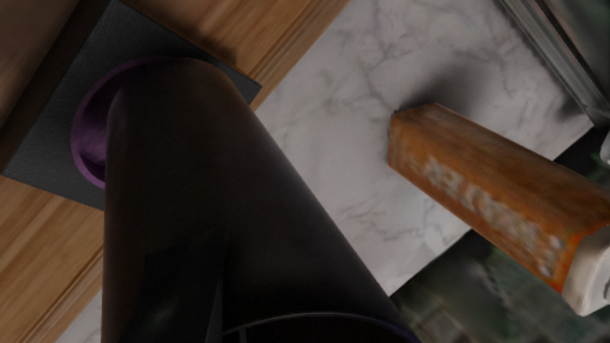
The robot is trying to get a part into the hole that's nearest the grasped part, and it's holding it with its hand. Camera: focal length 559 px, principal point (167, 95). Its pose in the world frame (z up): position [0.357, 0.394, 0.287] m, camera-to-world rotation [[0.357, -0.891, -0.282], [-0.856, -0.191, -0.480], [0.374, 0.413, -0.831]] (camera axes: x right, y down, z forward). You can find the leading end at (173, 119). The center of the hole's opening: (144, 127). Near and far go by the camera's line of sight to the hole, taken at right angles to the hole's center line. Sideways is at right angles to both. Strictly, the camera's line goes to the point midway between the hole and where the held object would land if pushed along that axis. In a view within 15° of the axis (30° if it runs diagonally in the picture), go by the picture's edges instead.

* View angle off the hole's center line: 35 degrees
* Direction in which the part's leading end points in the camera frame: [-0.14, -0.44, 0.88]
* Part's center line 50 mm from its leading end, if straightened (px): (216, 169)
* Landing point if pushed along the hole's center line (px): (166, 111)
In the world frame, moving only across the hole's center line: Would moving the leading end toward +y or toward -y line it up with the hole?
+y
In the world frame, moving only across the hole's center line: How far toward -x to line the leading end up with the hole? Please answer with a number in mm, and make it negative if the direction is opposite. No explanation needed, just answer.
11.7
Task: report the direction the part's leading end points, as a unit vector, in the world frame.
[0.10, -0.22, -0.97]
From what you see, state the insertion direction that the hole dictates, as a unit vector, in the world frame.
[0.00, 0.00, -1.00]
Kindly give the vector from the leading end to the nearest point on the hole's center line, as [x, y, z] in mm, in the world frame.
[-11.7, 9.2, 0.0]
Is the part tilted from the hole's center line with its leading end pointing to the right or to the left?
Right
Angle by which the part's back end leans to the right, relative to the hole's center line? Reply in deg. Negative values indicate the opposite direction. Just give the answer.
-12
